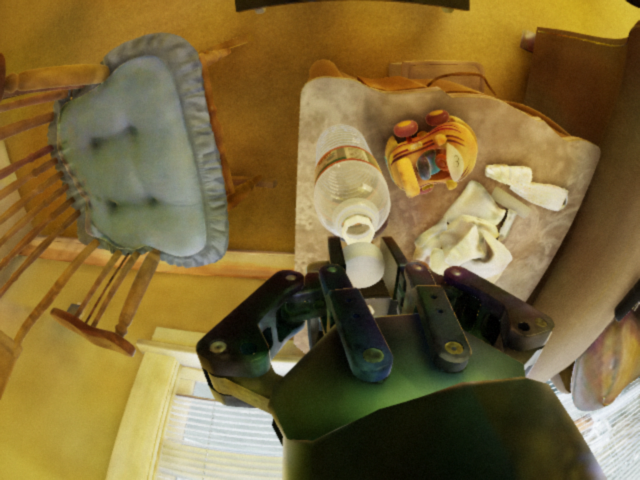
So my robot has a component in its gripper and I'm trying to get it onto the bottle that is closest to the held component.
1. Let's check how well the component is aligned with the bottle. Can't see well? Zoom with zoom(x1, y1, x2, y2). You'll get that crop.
zoom(300, 190, 420, 310)
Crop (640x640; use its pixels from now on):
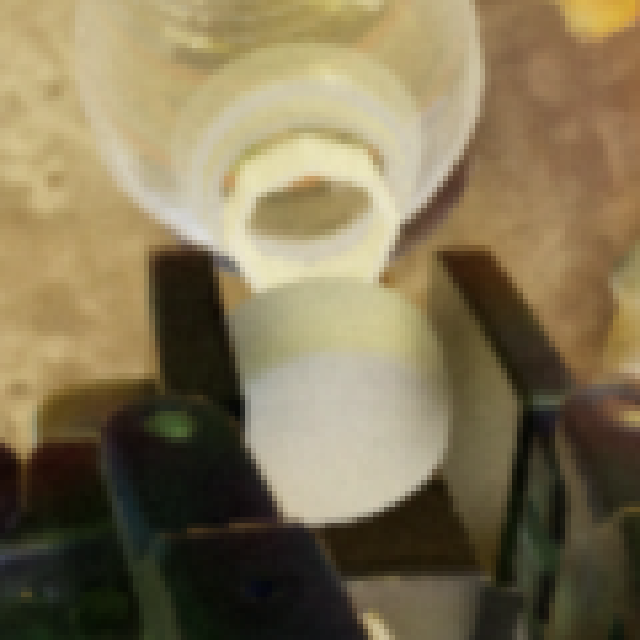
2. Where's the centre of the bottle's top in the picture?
[314, 237]
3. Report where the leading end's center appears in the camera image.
[317, 376]
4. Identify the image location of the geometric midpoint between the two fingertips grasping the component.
[314, 328]
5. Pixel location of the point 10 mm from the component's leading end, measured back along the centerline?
[329, 435]
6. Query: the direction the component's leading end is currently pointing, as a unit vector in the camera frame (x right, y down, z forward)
[-0.02, -0.58, 0.82]
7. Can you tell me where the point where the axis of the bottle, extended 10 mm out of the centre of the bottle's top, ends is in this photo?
[323, 284]
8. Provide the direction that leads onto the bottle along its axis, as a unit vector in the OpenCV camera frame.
[-0.01, -0.60, 0.80]
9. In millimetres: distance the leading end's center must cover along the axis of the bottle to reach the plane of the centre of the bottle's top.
33.1 mm
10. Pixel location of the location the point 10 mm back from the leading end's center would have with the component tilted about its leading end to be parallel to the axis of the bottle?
[327, 437]
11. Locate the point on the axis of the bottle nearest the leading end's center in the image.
[345, 408]
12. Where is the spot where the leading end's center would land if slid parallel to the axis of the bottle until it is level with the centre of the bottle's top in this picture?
[288, 207]
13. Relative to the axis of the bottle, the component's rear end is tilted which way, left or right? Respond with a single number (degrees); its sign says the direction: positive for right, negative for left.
1
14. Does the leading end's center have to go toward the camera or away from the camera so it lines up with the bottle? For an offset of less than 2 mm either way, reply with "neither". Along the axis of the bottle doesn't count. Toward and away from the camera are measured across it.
Away
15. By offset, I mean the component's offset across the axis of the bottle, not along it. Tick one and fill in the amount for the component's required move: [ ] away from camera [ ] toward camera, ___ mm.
Away from camera, 5.6 mm
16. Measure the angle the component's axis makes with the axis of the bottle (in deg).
2°
